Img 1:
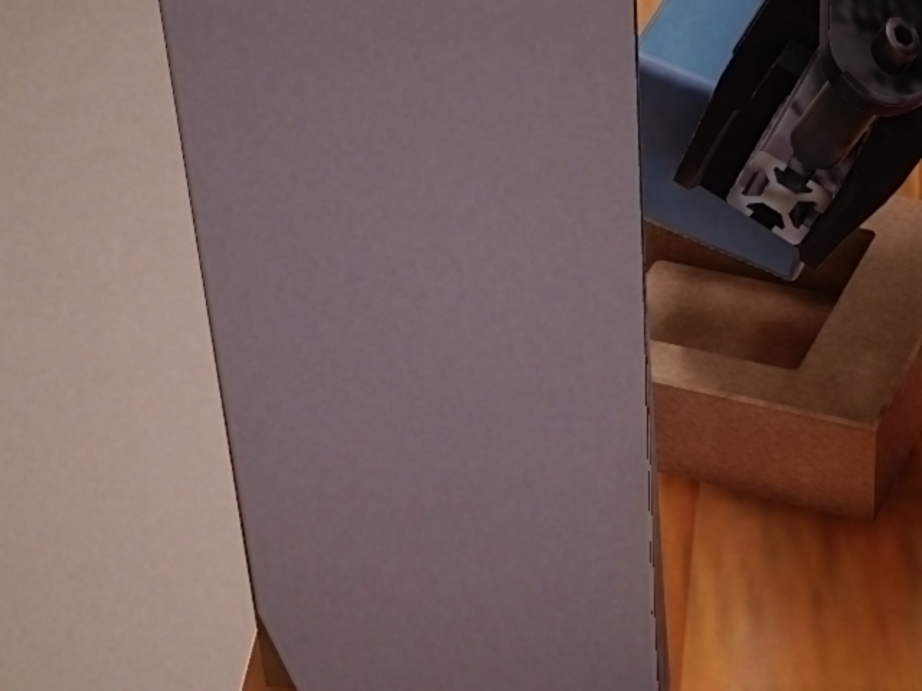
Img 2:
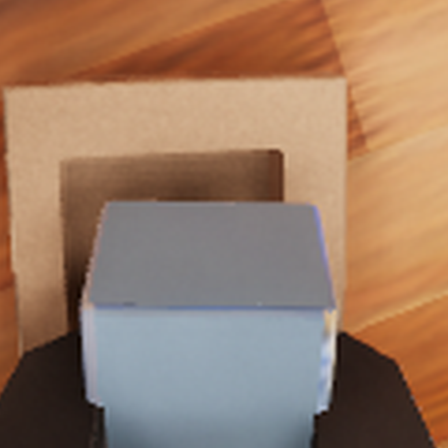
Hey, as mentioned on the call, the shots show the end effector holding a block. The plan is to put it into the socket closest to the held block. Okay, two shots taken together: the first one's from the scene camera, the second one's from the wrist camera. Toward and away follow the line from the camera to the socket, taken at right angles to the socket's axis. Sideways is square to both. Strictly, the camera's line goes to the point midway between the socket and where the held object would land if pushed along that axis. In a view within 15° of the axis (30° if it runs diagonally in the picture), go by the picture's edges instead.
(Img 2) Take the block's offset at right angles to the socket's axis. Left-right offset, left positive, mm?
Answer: -3 mm
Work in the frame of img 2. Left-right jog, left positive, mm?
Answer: 3 mm
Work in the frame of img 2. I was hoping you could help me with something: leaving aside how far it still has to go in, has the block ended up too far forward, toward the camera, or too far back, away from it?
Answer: back
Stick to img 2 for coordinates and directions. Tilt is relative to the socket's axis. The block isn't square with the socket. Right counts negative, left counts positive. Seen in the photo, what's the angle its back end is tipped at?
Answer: 14.1°
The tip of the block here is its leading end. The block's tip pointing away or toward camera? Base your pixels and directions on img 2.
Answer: toward
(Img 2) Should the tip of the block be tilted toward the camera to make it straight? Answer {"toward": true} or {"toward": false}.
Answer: {"toward": false}
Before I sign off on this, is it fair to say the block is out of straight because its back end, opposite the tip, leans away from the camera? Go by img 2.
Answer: Yes
